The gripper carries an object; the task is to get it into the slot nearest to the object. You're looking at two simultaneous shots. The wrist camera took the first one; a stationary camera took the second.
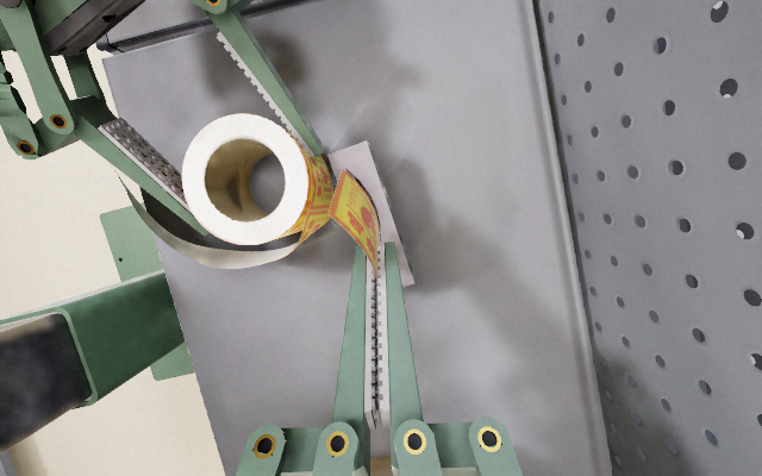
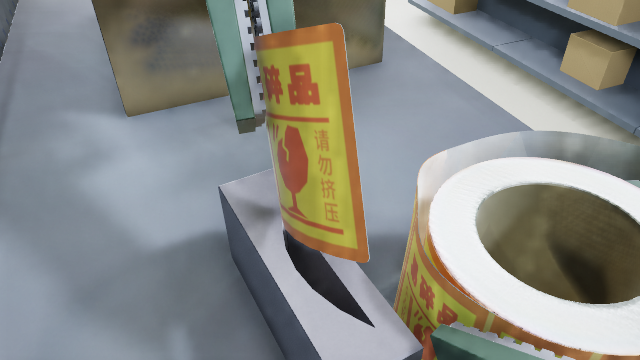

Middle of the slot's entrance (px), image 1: [369, 211]
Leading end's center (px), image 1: [367, 211]
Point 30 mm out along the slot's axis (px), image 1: [363, 214]
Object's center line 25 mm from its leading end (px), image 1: [366, 234]
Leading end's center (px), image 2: [307, 234]
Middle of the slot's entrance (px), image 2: [309, 263]
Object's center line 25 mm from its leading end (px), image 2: [293, 143]
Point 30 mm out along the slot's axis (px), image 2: [305, 180]
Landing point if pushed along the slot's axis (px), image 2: [308, 264]
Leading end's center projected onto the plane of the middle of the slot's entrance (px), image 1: [369, 210]
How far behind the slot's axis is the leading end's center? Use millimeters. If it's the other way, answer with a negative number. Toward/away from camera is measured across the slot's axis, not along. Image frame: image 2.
-0.6
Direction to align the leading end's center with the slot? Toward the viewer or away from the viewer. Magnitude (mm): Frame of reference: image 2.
0.6 mm away
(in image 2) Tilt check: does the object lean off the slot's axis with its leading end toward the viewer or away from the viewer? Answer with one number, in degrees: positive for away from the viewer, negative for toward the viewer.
-22
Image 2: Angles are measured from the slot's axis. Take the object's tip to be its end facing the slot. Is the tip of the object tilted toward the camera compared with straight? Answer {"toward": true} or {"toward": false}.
{"toward": true}
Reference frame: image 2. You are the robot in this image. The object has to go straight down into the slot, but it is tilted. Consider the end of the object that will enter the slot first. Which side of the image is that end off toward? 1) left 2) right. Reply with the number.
2
